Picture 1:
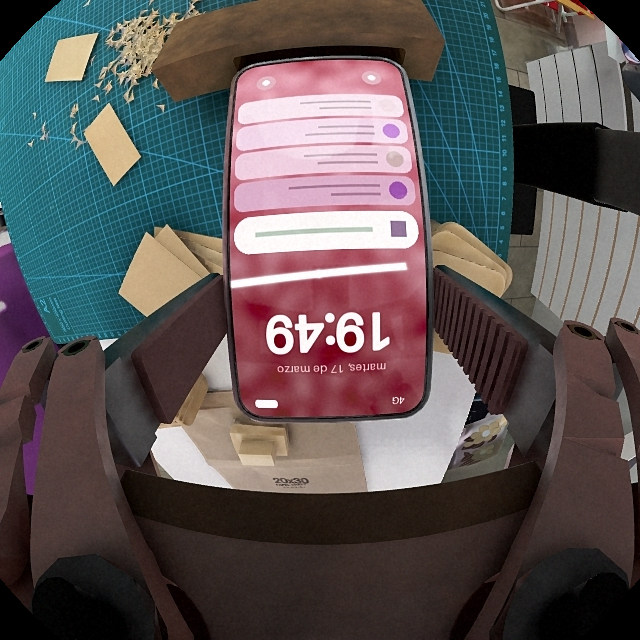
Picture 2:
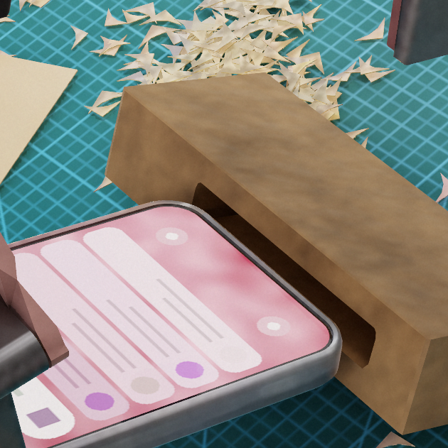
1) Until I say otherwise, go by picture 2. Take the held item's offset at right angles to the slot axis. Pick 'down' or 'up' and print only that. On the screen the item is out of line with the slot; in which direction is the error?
down
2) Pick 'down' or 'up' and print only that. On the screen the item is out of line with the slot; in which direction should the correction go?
up
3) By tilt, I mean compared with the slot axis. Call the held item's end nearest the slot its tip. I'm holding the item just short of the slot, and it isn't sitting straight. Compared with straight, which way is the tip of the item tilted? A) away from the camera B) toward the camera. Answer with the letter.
B
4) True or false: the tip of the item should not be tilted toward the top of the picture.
True
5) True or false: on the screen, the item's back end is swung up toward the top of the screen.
False
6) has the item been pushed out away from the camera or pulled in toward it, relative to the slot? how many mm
pushed out away from the camera, 1.6 mm
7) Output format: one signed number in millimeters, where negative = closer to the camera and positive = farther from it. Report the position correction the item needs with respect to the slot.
-1.6
